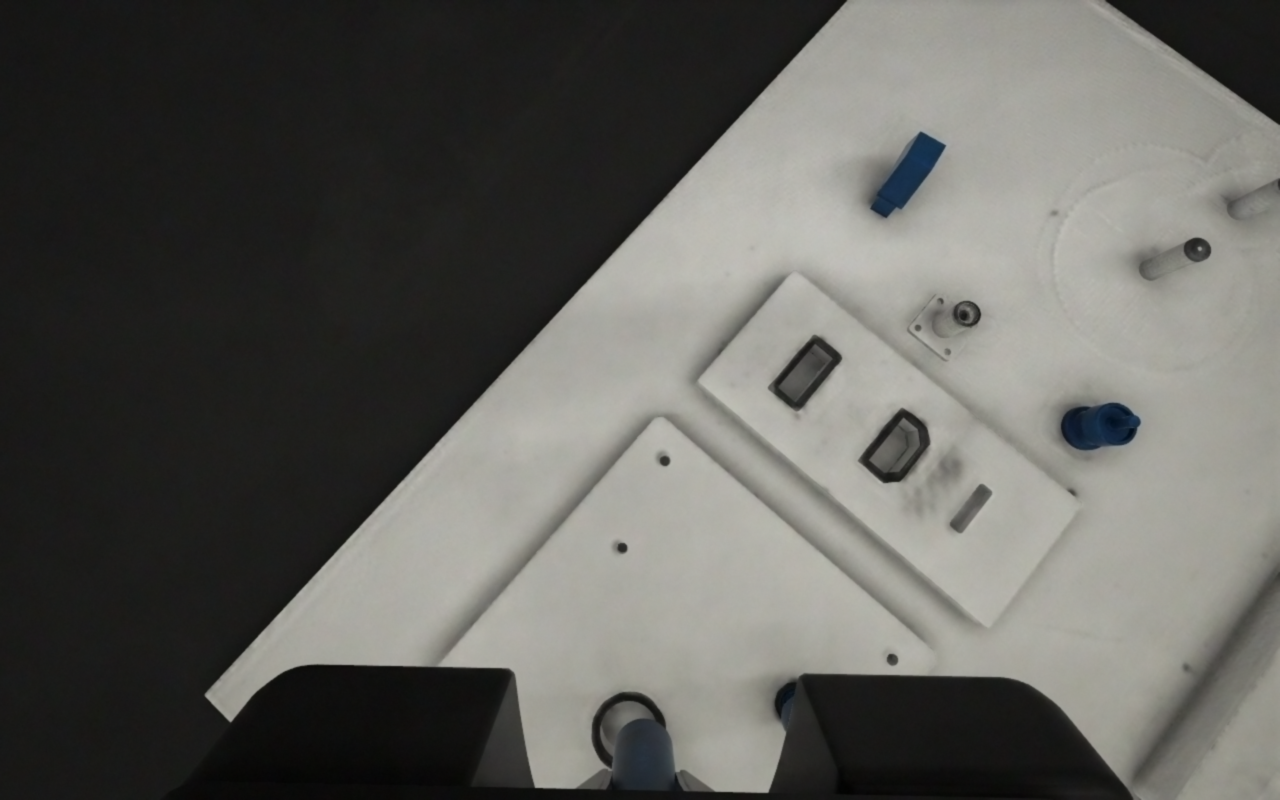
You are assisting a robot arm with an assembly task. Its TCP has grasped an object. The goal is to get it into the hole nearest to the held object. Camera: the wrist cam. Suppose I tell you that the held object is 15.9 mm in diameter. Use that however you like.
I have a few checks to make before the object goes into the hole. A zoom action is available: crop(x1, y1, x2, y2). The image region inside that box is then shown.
crop(560, 640, 710, 790)
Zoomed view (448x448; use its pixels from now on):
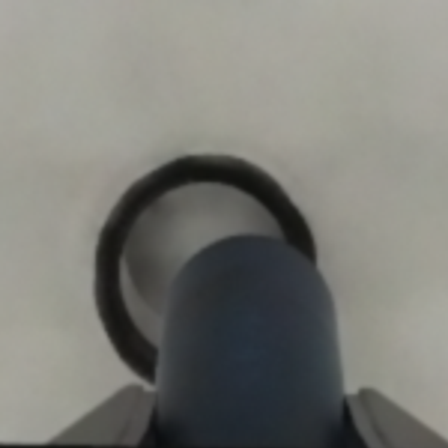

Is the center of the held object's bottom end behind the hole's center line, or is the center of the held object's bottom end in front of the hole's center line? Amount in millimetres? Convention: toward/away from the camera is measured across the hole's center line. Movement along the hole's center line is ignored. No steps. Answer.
0.8 mm in front

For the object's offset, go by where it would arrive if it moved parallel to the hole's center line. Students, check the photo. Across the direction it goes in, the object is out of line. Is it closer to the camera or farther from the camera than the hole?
Closer

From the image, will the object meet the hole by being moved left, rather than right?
Yes

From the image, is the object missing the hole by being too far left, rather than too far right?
No

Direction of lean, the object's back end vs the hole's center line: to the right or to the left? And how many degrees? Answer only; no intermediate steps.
0.5° left

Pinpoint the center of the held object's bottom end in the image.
(249,325)

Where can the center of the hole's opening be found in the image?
(206,274)

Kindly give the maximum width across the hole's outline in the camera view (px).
184

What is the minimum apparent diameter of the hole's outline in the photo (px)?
172

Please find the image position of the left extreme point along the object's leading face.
(161,324)

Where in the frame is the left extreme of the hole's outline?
(118,273)

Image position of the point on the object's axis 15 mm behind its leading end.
(249,404)

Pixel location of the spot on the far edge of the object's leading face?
(248,419)

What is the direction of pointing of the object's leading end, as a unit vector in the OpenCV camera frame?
[0.00, 0.13, 0.99]

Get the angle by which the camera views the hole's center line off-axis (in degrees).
20.1

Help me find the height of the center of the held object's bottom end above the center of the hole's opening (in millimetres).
13.9

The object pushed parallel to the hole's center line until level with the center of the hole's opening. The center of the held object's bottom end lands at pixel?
(248,265)
